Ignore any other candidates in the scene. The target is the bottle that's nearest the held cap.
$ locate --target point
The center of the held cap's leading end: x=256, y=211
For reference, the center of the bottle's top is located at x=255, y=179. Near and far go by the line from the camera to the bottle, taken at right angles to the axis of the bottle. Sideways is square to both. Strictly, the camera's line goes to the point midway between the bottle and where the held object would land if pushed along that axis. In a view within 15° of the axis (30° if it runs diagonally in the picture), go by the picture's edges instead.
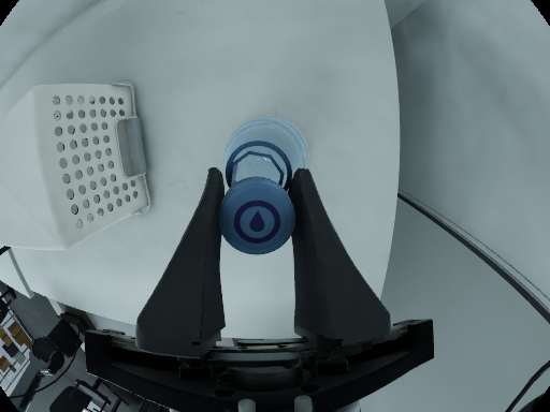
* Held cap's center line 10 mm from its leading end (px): x=257, y=219
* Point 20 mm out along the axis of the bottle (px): x=248, y=191
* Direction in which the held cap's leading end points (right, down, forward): [-0.10, -0.32, 0.94]
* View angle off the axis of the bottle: 14°
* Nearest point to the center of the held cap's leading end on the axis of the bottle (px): x=254, y=180
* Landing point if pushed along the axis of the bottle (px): x=257, y=208

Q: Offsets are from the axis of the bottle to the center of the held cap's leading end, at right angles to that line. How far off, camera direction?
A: 12.5 mm too far from the camera.

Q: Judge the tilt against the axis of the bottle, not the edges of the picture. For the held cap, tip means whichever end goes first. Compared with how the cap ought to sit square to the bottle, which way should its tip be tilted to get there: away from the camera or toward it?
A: Toward it

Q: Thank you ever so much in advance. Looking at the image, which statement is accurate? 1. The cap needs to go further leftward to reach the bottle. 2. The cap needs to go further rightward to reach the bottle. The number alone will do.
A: 1

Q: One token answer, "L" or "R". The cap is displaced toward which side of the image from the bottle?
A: R
